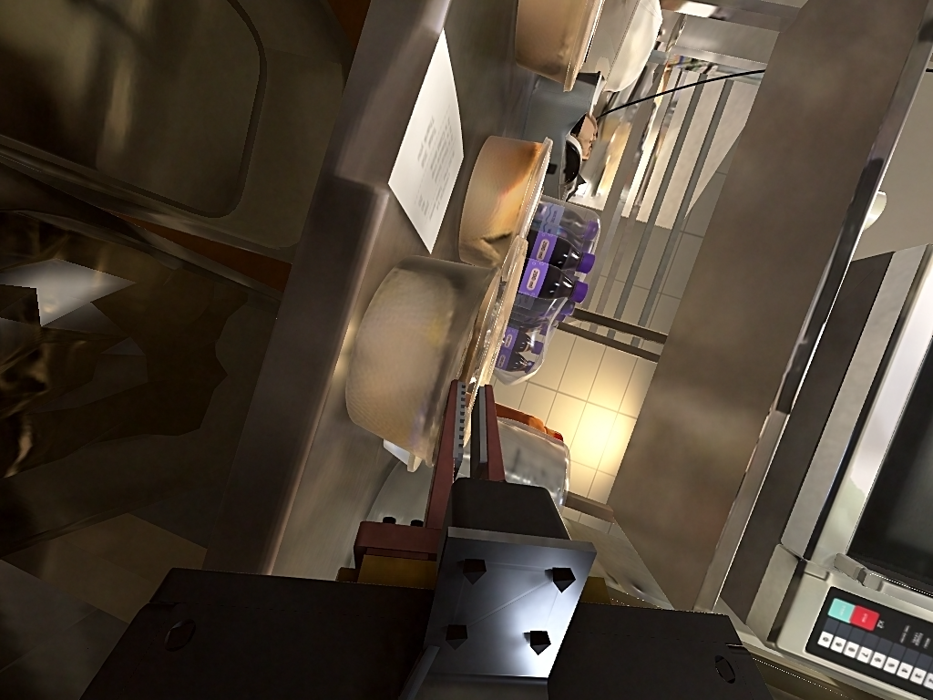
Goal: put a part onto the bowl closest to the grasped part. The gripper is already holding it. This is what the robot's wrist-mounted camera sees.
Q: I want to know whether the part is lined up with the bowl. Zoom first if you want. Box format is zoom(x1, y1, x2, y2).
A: zoom(200, 90, 710, 600)
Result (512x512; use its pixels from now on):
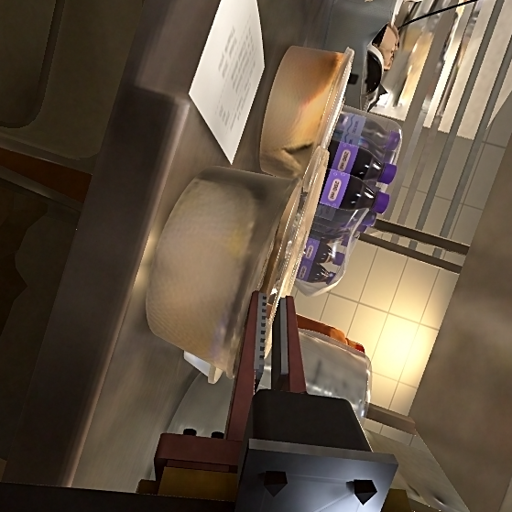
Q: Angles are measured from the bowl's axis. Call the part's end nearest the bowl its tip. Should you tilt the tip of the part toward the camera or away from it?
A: toward
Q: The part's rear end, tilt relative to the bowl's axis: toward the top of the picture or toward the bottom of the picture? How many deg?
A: up, 1 degree
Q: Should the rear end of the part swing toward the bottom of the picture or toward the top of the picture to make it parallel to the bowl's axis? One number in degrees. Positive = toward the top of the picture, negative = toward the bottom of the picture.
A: -1
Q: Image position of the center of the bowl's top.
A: [270, 277]
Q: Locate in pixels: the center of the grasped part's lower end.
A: [289, 254]
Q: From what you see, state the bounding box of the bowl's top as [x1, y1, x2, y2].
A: [231, 177, 302, 379]
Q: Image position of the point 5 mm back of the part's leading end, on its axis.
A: [296, 256]
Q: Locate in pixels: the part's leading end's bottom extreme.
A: [258, 354]
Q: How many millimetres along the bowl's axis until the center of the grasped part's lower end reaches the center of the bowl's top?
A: 8 mm
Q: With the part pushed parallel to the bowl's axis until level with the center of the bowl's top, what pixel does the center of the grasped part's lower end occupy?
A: [279, 251]
